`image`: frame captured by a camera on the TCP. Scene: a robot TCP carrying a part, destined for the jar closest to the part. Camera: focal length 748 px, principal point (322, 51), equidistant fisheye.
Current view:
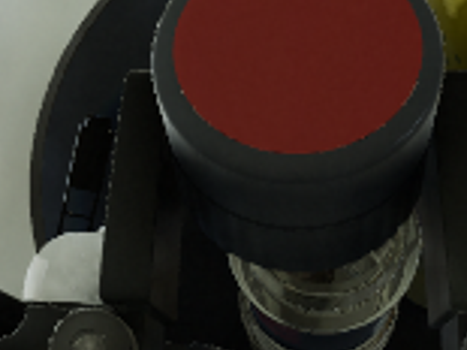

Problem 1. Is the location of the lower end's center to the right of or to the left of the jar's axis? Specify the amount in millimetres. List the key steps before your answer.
Lower end at (300, 152), jar at (325, 214)
Gap along the axis ≈ 18.3 mm
Pushed straight on, it lands at (301, 193)
Its miss has a component of 25.1 px to the left
Scale that way ≈ 5.15 px/mm
Offset = 25.1 / 5.15 = 4.9 mm
So: 4.9 mm left
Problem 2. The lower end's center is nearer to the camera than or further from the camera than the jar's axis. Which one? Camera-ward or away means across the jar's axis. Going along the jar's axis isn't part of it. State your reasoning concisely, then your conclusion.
Lower end at (300, 152), jar at (325, 214)
Gap along the axis ≈ 18.3 mm
Pushed straight on, it lands at (301, 193)
Its miss has a component of 20.6 px further from the camera
Scale that way ≈ 4.74 px/mm
Offset = 20.6 / 4.74 = 4.3 mm
So: further
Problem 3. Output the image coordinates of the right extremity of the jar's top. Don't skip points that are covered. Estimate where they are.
(411, 215)
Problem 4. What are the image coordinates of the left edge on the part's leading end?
(175, 148)
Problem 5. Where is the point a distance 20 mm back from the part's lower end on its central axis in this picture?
(298, 93)
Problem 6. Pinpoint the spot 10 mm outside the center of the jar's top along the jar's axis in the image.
(327, 194)
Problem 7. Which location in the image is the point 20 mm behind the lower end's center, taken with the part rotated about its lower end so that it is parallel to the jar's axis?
(299, 94)
